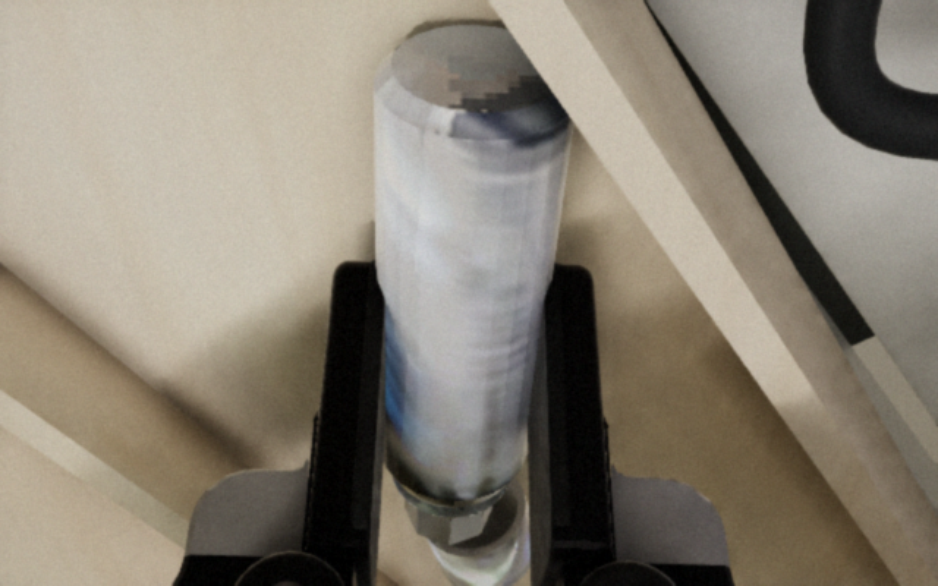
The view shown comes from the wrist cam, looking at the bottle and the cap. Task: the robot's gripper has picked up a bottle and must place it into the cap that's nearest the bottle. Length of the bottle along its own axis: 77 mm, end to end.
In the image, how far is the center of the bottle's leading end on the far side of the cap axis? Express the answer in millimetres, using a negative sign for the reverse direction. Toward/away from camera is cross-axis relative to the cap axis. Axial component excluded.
-4.0
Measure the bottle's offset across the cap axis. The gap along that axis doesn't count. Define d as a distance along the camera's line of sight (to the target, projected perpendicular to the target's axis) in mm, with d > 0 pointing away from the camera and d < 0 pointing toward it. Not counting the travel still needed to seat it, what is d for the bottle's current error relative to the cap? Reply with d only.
-4.0
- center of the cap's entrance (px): (472, 508)
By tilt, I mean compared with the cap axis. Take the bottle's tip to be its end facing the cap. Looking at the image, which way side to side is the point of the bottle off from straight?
Left
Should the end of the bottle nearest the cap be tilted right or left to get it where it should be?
right
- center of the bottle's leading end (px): (448, 508)
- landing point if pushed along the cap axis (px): (459, 536)
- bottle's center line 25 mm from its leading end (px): (455, 399)
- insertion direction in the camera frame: [0.20, 0.68, 0.70]
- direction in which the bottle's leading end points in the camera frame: [-0.05, 0.74, 0.67]
